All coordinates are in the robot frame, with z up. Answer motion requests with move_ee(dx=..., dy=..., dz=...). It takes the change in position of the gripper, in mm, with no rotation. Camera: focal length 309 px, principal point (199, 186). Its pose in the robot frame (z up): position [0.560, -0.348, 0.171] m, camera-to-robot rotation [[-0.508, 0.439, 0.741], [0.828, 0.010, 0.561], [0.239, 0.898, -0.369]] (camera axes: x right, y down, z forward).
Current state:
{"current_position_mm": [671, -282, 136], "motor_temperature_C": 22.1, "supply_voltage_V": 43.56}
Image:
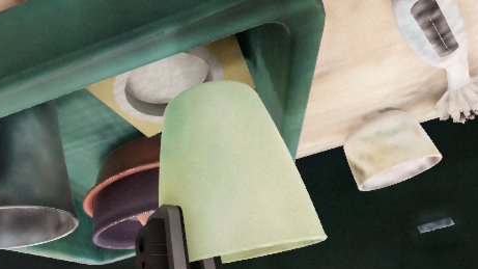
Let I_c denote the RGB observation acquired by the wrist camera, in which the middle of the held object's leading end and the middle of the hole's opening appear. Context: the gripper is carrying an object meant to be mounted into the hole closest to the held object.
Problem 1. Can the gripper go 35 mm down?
move_ee(dx=0, dy=0, dz=-35)
